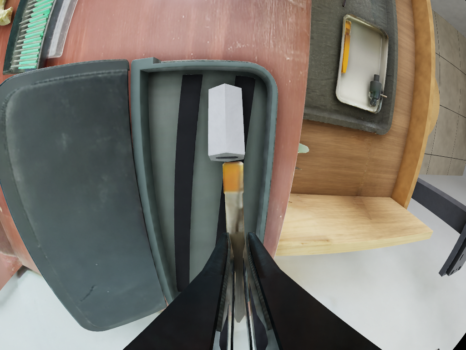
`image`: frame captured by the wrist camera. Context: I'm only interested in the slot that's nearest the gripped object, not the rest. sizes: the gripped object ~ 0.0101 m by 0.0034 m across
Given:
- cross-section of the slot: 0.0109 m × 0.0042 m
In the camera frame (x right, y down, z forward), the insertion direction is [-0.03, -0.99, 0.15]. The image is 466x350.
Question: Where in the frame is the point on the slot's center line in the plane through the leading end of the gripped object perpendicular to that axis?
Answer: (227, 162)
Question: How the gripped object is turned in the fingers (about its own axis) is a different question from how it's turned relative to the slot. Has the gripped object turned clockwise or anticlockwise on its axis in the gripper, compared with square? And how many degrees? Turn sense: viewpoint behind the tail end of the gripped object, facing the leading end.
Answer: anticlockwise, 16 degrees
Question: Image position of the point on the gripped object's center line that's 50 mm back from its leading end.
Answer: (236, 262)
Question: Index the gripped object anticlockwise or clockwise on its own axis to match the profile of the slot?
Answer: clockwise
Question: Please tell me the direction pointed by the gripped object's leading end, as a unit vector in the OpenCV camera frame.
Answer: [-0.04, -1.00, 0.05]
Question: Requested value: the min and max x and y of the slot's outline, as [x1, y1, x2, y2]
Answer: [215, 156, 238, 158]
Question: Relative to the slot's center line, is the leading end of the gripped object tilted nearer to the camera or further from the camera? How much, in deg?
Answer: nearer, 6 degrees
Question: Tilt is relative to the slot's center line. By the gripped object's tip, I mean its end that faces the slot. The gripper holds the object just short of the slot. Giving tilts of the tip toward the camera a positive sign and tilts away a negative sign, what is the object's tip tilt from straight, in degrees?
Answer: +6°
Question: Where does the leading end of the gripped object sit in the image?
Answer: (233, 162)
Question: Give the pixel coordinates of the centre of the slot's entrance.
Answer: (226, 157)
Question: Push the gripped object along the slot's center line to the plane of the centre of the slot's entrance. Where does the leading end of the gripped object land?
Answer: (232, 157)
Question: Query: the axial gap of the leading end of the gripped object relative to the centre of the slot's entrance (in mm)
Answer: 2.2 mm
